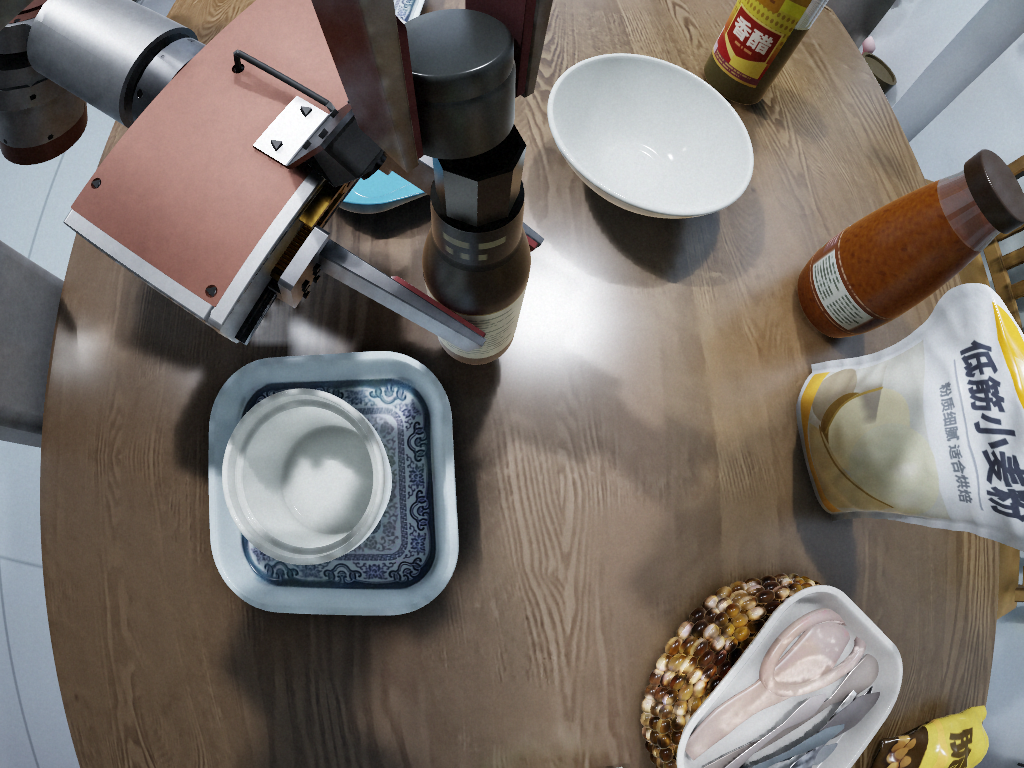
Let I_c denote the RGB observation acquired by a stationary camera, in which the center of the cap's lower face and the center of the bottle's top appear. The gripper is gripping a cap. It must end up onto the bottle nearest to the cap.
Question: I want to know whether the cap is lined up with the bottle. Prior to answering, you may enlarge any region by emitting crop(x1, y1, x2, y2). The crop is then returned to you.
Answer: crop(400, 0, 620, 220)
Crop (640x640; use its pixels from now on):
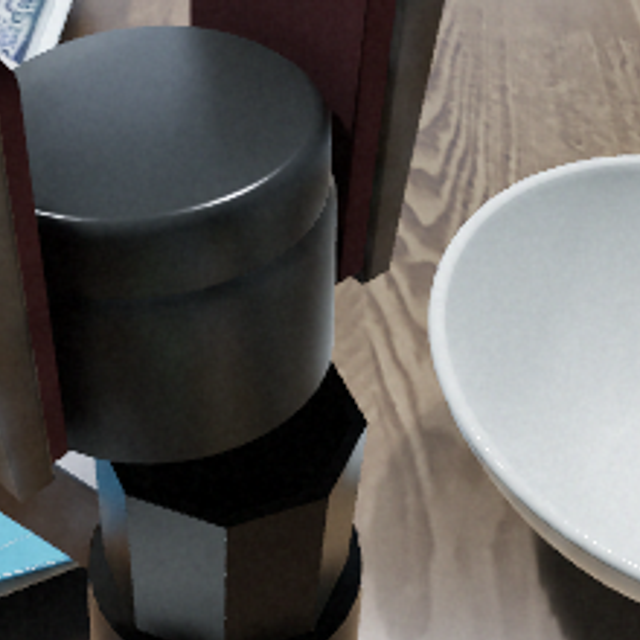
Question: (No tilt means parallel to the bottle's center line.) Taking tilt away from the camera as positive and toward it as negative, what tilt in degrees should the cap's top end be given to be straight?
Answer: -3°
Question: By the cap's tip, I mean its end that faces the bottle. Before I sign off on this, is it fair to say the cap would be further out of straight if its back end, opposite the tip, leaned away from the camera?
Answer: Yes
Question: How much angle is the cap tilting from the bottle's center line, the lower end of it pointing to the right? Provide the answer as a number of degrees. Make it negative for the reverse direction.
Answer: +3
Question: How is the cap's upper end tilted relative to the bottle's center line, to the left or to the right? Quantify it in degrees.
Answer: left, 3 deg
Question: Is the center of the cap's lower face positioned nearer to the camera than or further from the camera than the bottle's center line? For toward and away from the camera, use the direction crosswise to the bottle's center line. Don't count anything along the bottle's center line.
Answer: further
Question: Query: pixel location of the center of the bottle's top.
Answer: (229, 419)
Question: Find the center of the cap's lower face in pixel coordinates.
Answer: (163, 340)
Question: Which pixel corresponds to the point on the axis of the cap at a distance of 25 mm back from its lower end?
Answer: (140, 131)
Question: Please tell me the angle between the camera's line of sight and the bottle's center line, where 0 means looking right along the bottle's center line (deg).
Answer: 40 deg
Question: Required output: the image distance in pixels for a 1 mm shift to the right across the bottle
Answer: 10.8
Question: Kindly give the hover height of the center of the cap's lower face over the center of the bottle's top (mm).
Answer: 5.2 mm
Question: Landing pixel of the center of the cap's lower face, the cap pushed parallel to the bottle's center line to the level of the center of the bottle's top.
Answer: (164, 376)
